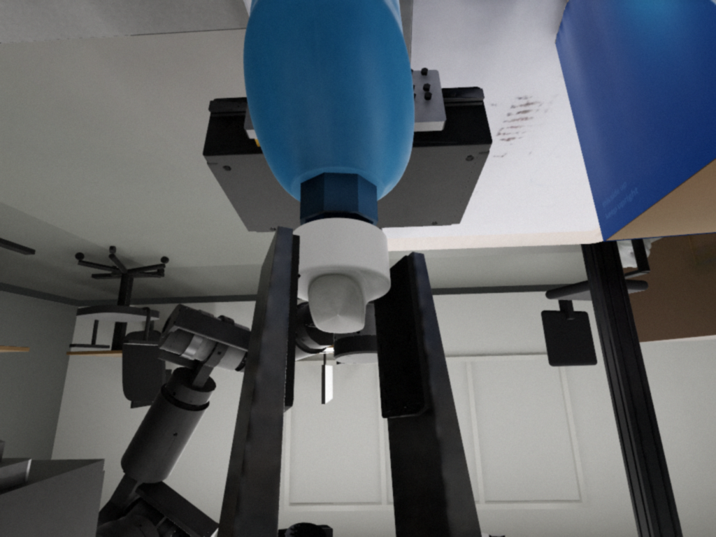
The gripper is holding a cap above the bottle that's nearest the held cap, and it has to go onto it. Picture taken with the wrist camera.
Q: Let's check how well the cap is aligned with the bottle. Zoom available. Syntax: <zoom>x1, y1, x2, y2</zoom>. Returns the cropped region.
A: <zoom>250, 200, 410, 360</zoom>
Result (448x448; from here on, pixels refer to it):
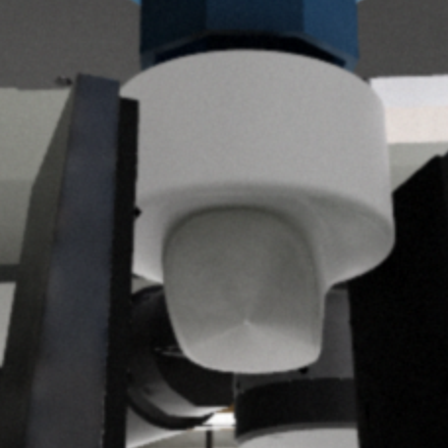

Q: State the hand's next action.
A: Swing the cap's tail end 8.1 degrees away from the camera, pivoting on its leading end. Then slide it straight on.

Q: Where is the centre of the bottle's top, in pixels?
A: [247, 73]

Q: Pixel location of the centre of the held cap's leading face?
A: [249, 120]

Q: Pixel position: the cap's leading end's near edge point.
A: [249, 49]

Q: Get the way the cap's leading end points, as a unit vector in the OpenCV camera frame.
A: [-0.01, -0.92, 0.40]

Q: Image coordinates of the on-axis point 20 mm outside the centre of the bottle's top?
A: [249, 239]

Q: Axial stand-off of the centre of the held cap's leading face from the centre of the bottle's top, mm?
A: 5.9 mm

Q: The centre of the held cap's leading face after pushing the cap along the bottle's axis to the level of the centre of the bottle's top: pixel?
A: [248, 73]

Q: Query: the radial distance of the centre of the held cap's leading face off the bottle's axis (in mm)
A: 0.1 mm
